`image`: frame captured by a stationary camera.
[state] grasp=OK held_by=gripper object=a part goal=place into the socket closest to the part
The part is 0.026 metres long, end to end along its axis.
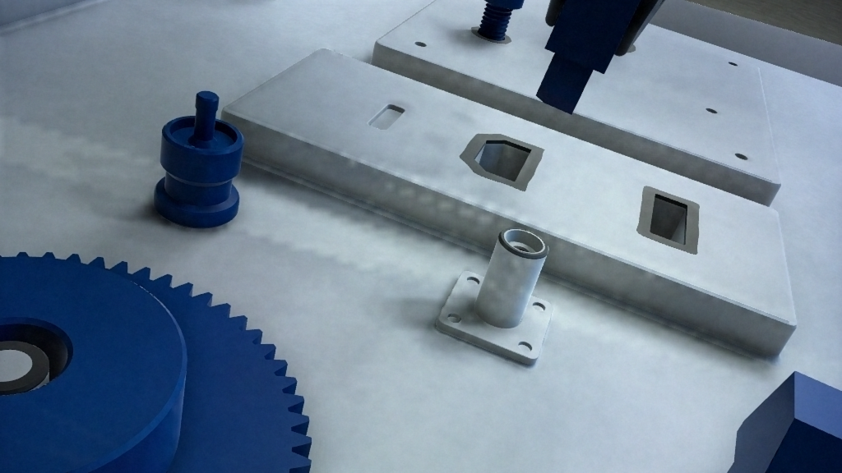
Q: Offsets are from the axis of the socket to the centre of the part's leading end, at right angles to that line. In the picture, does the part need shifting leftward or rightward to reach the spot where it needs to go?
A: It needs shifting leftward.
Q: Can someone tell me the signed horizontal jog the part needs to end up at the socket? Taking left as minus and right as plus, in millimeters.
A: -6.5 mm
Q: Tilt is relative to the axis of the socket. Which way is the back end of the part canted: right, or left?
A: It's canted right.
